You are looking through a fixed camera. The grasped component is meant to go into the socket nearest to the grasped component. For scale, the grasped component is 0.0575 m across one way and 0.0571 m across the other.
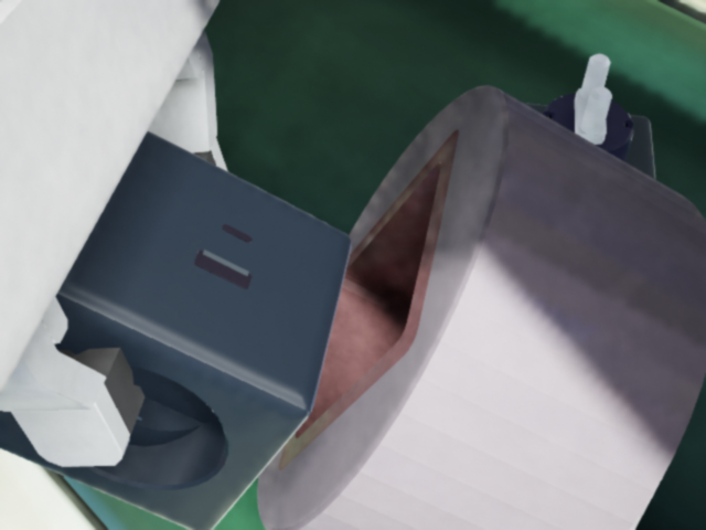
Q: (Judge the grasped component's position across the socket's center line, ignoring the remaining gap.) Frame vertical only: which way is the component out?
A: Toward the bottom
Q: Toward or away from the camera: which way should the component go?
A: Away from the camera
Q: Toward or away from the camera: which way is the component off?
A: Toward the camera
